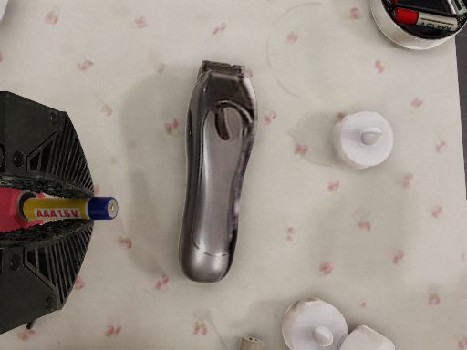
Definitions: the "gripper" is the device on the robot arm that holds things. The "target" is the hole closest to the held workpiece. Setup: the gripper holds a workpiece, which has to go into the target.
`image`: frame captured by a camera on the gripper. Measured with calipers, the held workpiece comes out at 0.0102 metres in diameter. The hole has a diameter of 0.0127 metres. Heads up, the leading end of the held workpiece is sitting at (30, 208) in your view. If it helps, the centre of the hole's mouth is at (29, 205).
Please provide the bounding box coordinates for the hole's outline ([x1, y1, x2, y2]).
[18, 192, 38, 219]
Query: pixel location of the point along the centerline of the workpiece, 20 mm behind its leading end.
(66, 208)
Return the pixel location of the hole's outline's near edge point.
(18, 206)
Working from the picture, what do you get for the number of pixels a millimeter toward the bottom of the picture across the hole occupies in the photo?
2.1
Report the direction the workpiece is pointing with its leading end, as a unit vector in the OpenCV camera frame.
[-0.96, 0.03, 0.29]
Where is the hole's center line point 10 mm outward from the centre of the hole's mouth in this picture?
(46, 204)
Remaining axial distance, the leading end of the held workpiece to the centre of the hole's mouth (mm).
4 mm
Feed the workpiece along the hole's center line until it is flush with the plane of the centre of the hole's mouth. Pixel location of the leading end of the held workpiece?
(23, 209)
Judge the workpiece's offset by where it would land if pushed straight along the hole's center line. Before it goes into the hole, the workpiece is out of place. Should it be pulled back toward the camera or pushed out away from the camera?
Pushed out
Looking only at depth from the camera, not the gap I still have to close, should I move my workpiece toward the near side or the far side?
Toward the far side.
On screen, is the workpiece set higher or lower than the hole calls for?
lower
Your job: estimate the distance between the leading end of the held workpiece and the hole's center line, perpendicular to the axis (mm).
4 mm
